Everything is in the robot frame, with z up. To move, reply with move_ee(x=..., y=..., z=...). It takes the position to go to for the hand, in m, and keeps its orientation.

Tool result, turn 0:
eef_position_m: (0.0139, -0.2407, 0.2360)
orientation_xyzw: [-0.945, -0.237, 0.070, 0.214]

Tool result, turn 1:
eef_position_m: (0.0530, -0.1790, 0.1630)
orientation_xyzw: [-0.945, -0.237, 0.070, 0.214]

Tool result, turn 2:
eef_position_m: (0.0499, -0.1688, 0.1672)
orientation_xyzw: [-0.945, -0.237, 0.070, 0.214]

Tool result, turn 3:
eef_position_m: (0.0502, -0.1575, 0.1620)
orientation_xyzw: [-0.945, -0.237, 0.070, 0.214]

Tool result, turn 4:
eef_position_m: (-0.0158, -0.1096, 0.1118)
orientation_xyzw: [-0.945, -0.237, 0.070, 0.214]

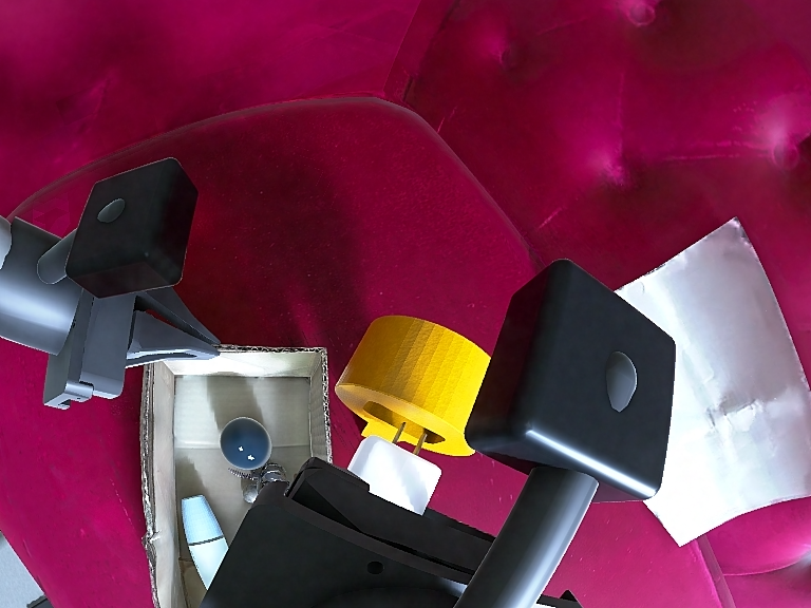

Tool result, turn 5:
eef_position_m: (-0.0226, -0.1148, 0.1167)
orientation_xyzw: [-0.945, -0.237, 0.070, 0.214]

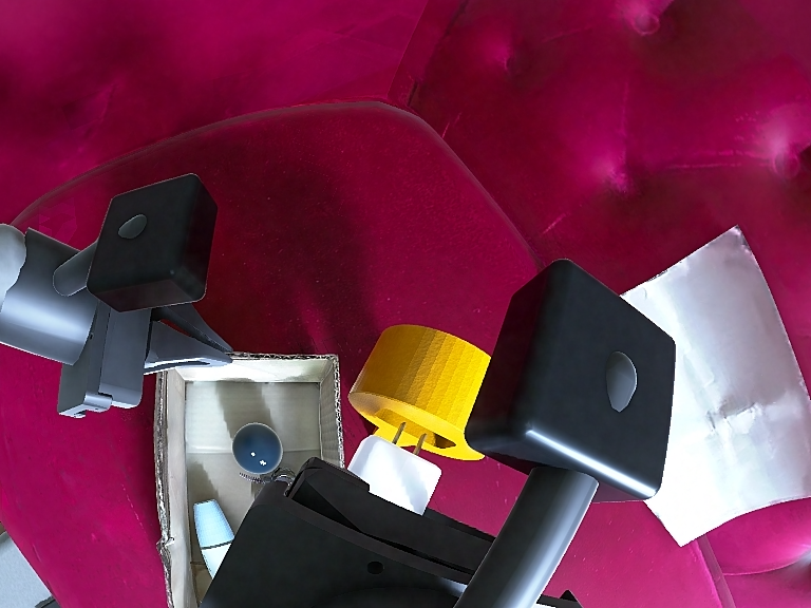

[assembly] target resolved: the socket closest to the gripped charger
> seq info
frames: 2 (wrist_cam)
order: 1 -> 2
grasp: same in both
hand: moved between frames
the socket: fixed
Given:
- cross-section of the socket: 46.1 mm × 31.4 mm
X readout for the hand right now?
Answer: -0.0226

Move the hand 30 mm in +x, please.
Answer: move_ee(x=0.0074, y=-0.1148, z=0.1167)

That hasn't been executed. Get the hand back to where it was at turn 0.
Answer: move_ee(x=0.0139, y=-0.2407, z=0.2360)
